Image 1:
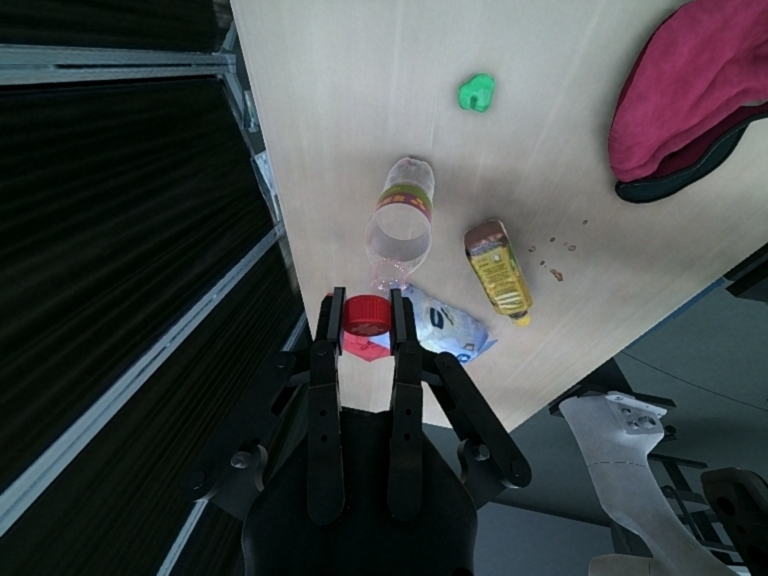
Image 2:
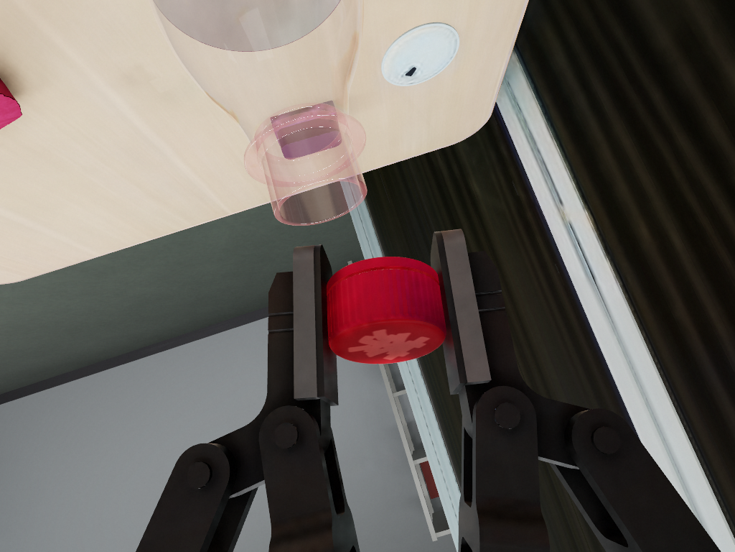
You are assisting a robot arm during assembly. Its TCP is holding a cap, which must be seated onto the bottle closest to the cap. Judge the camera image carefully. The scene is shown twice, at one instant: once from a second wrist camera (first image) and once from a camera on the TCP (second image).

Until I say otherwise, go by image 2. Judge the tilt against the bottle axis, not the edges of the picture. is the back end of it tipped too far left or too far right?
left
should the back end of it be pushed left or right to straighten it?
right
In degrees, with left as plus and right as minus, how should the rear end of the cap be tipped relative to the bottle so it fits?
-11°
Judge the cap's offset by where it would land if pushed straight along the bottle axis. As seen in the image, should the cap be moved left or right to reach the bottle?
Left
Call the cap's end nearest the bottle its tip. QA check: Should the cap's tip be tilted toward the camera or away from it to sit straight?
The tip should be tilted 17° toward the camera.
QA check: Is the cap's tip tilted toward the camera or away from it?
The tip is tilted 17° away from the camera.
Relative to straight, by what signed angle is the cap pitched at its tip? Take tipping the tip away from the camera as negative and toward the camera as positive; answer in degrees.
-17°
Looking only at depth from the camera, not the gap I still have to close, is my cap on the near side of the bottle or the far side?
It's on the far side.
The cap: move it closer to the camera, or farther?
Closer
